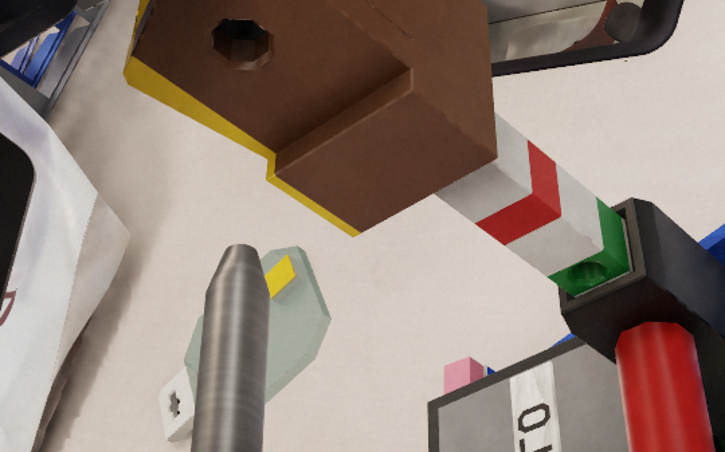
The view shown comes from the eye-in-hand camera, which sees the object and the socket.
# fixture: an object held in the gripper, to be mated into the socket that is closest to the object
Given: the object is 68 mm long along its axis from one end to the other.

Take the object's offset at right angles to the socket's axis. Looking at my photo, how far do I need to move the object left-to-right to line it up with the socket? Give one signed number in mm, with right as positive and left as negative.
-3 mm
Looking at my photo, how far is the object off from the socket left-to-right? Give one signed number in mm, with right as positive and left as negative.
+3 mm
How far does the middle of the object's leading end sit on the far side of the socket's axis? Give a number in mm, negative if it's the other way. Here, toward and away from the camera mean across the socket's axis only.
-1
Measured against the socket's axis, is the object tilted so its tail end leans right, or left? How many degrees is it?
Right, 1°
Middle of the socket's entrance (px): x=239, y=44
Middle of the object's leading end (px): x=241, y=251
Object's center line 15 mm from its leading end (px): x=232, y=368
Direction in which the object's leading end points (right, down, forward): [-0.02, -0.76, 0.65]
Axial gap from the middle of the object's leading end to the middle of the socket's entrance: 33 mm
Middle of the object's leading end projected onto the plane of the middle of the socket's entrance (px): x=263, y=44
